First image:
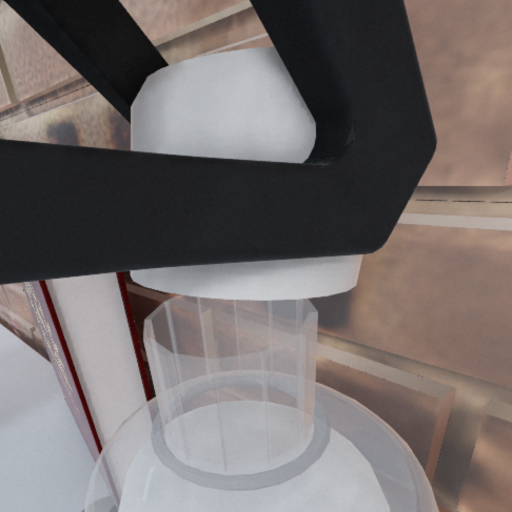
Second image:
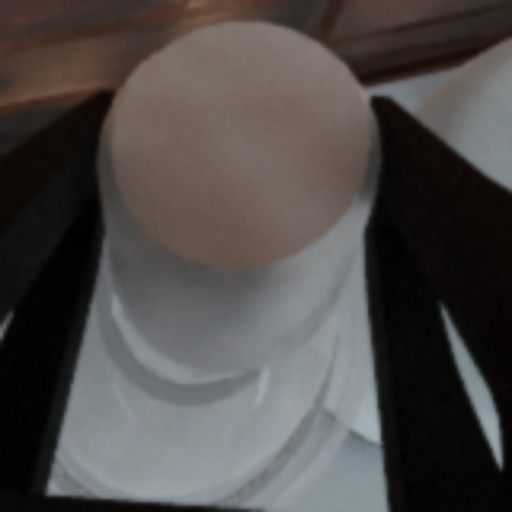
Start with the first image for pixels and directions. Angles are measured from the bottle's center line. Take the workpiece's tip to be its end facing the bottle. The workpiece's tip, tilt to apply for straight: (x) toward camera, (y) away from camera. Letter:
y
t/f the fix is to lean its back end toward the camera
true
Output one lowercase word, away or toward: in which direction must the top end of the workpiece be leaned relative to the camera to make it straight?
toward
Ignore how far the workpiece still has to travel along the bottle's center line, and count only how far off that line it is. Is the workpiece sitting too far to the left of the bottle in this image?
No
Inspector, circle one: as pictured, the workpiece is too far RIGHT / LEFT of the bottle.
Right
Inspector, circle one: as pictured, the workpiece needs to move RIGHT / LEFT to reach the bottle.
Left
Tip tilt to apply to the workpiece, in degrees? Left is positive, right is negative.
-9.3°
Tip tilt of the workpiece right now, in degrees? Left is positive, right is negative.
+9.3°
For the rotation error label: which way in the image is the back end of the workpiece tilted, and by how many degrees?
Right, 9.3°
